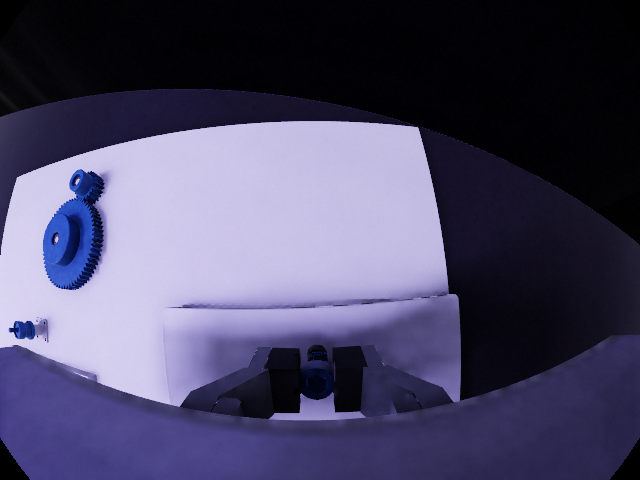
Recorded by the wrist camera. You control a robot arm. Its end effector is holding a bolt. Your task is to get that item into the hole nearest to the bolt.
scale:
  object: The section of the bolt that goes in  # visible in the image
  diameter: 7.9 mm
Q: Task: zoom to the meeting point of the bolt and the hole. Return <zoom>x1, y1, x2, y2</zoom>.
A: <zoom>260, 310, 360, 410</zoom>
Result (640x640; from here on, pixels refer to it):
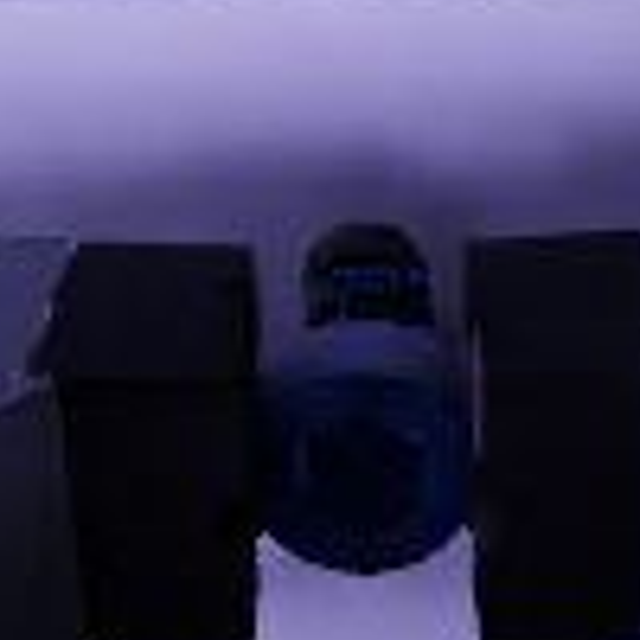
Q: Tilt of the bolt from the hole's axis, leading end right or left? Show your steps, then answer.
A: Leading end at [371, 293]
20 mm back along its center line: [364, 415]
If it were straight, that would be at [394, 366]
The difference has a component of 29.5 px left
At about 18.03 px/mm, that's 29.5 / 18.03 = 1.6 mm
Its tail end leans asin(1.6 / 20) = 5° that way, so its leading end points right
So: Right
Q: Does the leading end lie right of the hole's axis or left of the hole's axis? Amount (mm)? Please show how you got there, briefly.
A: Leading end at [371, 293], hole at [366, 282]
Gap along the axis ≈ 5.7 mm
Pushed straight in, it lands at [366, 277]
Its miss has a component of 0.3 px right
Scale that way ≈ 14.21 px/mm
Offset = 0.3 / 14.21 = 0.0 mm
So: 0.0 mm
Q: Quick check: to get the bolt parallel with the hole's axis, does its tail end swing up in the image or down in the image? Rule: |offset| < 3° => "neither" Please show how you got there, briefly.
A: Leading end at [371, 293]
20 mm back along its center line: [364, 415]
If it were straight, that would be at [394, 366]
The difference has a component of 49.6 px down in the image
At about 16.68 px/mm, that's 49.6 / 16.68 = 3.0 mm
Its tail end leans asin(3.0 / 20) = 9° that way, so its leading end points up in the image
So: Up
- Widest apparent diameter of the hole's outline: 126 px
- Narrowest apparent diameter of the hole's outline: 119 px
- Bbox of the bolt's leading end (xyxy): [312, 239, 431, 346]
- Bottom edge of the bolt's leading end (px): [371, 347]
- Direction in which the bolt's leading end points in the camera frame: [0.01, 0.09, 1.00]
